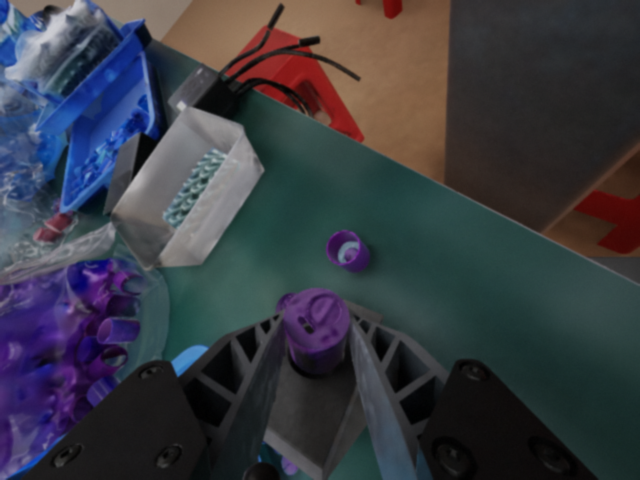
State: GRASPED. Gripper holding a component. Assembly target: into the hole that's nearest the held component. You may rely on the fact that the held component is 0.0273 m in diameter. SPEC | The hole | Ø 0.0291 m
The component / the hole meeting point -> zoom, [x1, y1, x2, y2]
[240, 300, 370, 430]
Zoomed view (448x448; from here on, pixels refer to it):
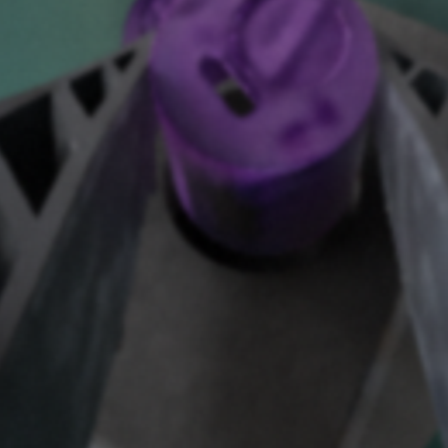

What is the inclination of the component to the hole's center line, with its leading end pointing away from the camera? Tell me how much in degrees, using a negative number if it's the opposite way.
11

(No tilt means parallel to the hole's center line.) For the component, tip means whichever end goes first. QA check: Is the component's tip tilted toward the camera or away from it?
The tip is tilted 11° away from the camera.

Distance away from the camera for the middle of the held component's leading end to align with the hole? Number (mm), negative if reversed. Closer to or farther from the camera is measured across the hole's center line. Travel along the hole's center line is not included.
-0.3

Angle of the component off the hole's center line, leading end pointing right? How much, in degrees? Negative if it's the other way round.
0
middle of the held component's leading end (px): [266, 152]
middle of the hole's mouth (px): [261, 170]
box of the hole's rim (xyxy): [162, 86, 360, 272]
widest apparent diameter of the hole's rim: 198 px
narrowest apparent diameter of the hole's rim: 186 px
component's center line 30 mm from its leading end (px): [263, 55]
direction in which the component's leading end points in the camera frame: [0.00, 0.70, 0.72]
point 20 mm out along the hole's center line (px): [259, 86]
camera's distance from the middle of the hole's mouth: 13.5 cm
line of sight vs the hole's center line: 31°
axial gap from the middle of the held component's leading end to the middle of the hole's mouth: 4.0 mm
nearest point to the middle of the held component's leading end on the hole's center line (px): [261, 154]
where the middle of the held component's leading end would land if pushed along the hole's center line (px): [266, 167]
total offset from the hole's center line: 0.8 mm
